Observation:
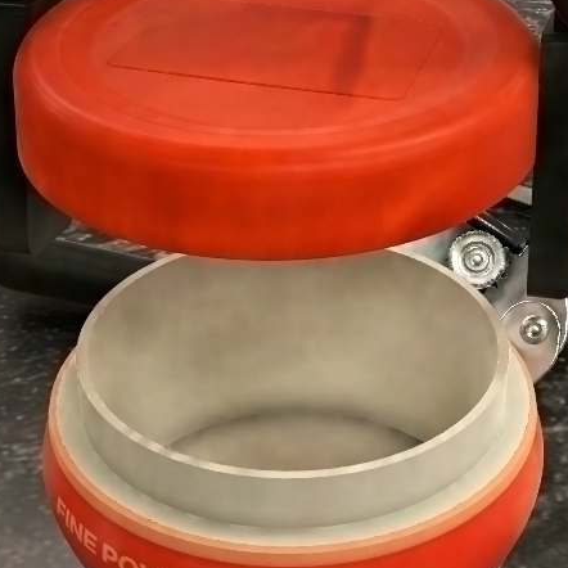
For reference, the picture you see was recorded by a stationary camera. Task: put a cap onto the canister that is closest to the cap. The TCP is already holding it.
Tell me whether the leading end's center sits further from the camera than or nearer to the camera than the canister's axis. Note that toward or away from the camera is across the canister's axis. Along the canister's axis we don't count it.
further

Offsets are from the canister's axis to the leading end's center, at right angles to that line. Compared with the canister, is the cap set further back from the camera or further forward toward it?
Further back

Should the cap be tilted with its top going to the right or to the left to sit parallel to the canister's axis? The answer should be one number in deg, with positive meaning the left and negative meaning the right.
-1

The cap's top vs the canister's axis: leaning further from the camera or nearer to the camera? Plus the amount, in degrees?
1° further
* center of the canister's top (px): [293, 341]
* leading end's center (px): [281, 128]
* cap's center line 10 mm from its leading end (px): [279, 64]
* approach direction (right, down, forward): [-0.02, 0.84, 0.55]
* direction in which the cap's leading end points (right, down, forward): [-0.01, 0.84, 0.54]
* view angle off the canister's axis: 56°
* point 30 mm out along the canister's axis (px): [291, 162]
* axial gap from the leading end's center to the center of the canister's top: 31 mm
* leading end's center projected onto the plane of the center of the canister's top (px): [283, 312]
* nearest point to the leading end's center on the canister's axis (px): [291, 154]
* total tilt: 1°
